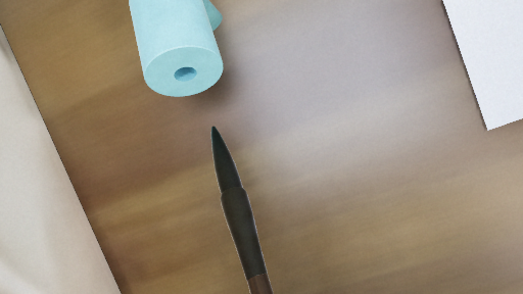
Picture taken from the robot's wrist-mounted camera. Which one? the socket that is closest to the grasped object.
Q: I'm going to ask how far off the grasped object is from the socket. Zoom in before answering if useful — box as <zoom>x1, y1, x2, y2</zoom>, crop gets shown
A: <zoom>130, 30, 300, 200</zoom>
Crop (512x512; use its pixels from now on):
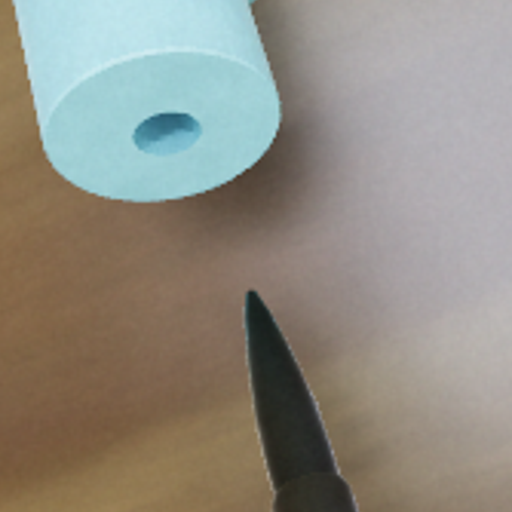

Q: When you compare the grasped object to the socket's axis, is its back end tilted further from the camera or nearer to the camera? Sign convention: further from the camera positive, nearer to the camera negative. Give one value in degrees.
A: -13

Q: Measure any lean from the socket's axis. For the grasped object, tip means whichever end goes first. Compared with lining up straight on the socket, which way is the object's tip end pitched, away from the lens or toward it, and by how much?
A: Away from the lens, 13°

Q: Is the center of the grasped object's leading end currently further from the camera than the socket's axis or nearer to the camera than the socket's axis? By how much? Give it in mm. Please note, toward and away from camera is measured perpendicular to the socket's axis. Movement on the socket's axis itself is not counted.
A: further, 17.3 mm

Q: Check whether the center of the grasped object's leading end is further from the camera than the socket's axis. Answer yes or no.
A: yes

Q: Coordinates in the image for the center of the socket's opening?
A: (167, 134)

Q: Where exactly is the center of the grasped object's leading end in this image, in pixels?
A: (250, 291)

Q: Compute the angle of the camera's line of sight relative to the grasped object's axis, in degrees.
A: 50°

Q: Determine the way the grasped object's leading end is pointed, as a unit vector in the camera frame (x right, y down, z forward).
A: [-0.31, -0.78, 0.54]

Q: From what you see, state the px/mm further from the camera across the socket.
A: 4.1

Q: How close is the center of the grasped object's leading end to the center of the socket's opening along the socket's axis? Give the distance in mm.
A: 20.8 mm

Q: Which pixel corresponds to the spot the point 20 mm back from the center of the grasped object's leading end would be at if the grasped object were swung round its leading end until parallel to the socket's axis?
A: (281, 401)

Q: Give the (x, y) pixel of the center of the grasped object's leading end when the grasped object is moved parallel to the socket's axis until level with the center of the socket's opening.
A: (220, 186)
